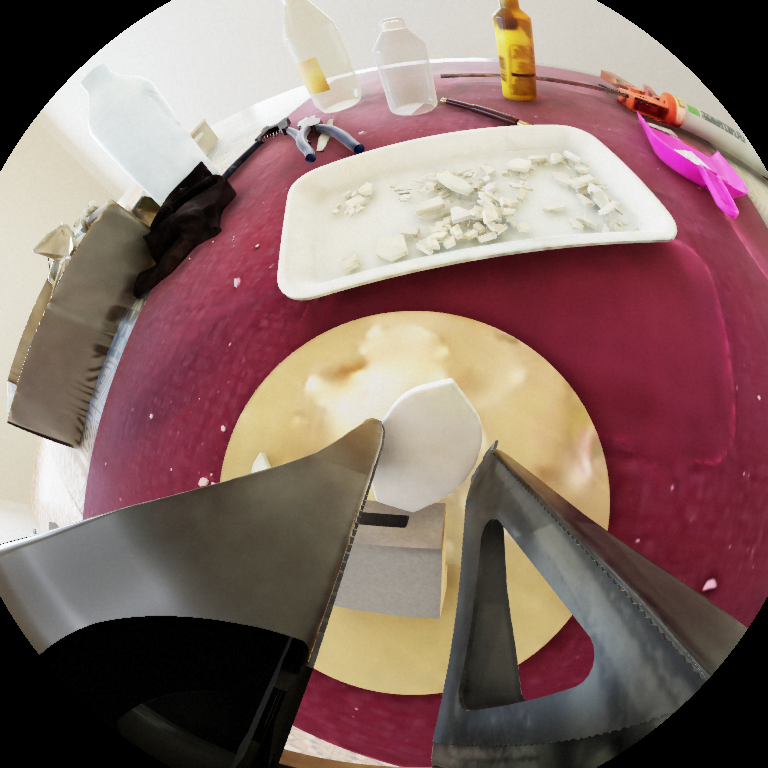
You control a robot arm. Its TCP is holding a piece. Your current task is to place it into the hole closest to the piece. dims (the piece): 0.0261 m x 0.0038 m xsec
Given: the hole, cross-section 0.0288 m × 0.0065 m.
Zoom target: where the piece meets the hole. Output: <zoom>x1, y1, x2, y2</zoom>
<zoom>280, 270, 570, 560</zoom>
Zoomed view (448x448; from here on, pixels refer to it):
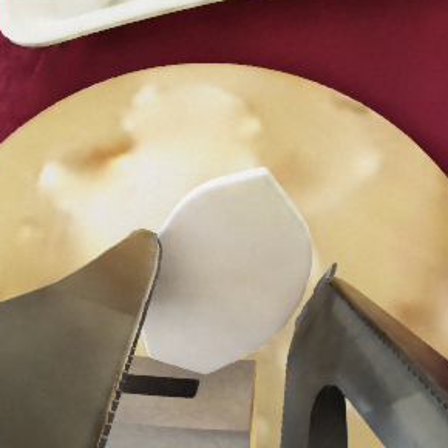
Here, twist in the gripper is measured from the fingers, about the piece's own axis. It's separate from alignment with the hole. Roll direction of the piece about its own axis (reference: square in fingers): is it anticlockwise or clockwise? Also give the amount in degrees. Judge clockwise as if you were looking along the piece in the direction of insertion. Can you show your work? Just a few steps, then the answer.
Across its leading end, its midline runs from (146, 350) to (205, 373)
Square in the fingers, that would run from (146, 352) to (206, 371)
So it's rolled about 5° clockwise
Answer: 5° clockwise
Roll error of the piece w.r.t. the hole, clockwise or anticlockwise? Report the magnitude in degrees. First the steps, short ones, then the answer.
Across its leading end, its midline runs from (146, 350) to (205, 373)
Matched to the hole, that would run from (146, 350) to (205, 374)
So it's rolled about 1° anticlockwise
Answer: 1° anticlockwise
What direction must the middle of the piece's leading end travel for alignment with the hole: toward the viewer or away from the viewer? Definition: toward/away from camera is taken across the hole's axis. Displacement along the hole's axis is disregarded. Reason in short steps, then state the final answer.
Leading end at (176, 362), hole at (127, 383)
Gap along the axis ≈ 7.1 mm
Pushed straight in, it lands at (178, 391)
Its miss has a component of 13.8 px toward the viewer
Scale that way ≈ 2.97 px/mm
Offset = 13.8 / 2.97 = 4.6 mm
Answer: Away
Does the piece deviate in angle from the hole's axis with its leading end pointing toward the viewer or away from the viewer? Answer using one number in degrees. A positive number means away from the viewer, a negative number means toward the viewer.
17
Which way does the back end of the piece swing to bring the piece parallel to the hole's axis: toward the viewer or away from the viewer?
Away
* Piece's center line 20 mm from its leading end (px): (218, 285)
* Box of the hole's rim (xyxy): [56, 368, 200, 398]
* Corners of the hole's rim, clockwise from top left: (68, 368), (200, 378), (195, 398), (56, 385)
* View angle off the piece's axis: 45°
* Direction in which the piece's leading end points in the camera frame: [-0.32, 0.85, 0.42]
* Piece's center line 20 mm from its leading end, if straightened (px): (167, 265)
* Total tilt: 28°
